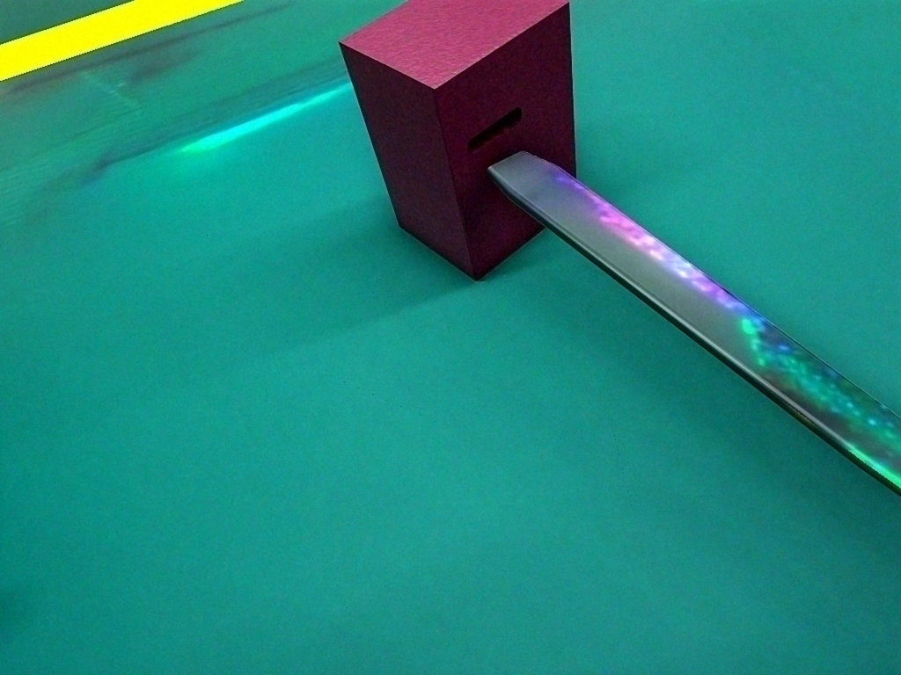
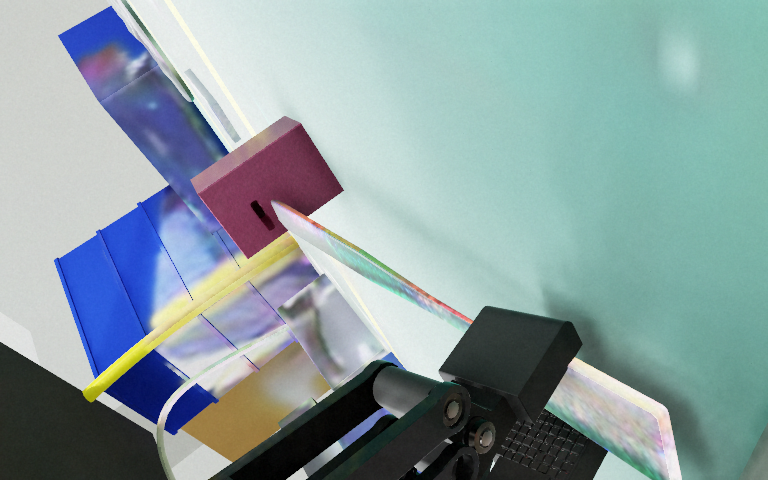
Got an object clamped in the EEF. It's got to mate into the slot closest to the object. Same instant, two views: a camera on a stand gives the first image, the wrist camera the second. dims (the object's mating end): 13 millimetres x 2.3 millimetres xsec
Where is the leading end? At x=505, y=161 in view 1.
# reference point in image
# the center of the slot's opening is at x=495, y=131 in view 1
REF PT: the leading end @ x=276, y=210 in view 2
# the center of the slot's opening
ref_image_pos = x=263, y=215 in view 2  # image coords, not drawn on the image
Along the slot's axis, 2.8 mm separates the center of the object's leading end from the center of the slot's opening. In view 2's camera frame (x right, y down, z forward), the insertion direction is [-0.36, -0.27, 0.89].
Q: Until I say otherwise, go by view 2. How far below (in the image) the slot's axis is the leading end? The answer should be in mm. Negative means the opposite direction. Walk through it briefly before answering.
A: Leading end at x=276, y=210, slot at x=263, y=215
Gap along the axis ≈ 2.8 mm
Pushed straight in, it lands at x=275, y=209
Its miss has a component of 5.4 px up in the image
Scale that way ≈ 2.42 px/mm
Offset = 5.4 / 2.42 = 2.2 mm
Answer: -2.2
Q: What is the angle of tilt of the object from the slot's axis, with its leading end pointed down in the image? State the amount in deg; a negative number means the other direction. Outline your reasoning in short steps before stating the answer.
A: Leading end at x=276, y=210
50 mm back along its center line: x=327, y=241
If it were straight, that would be at x=309, y=245
The difference has a component of 2.0 px up in the image
At about 2.88 px/mm, that's 2.0 / 2.88 = 0.7 mm
Its back end leans asin(0.7 / 50) = 1° that way, so its leading end points down in the image
Answer: 1
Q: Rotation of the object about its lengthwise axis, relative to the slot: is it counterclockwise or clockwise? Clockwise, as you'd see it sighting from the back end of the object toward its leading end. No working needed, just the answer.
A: Clockwise
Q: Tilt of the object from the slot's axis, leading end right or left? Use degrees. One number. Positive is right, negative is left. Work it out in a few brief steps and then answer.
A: Leading end at x=276, y=210
50 mm back along its center line: x=327, y=241
If it were straight, that would be at x=309, y=245
The difference has a component of 18.9 px right
At about 2.94 px/mm, that's 18.9 / 2.94 = 6.4 mm
Its back end leans asin(6.4 / 50) = 7° that way, so its leading end points left
Answer: -7
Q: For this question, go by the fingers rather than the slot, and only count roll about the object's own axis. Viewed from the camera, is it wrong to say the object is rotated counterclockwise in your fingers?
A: Yes
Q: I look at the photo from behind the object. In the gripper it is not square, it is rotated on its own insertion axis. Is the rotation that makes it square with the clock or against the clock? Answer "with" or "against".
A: against
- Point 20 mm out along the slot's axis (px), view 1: x=573, y=170
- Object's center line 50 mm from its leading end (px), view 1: x=712, y=317
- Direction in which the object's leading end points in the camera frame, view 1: [-0.62, -0.62, 0.48]
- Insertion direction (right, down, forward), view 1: [-0.64, -0.52, 0.56]
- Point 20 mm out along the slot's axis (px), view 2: x=273, y=228
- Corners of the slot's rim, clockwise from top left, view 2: x=249, y=204, x=256, y=198, x=276, y=226, x=269, y=231
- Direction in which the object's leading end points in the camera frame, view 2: [-0.48, -0.24, 0.84]
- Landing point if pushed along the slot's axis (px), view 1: x=496, y=156
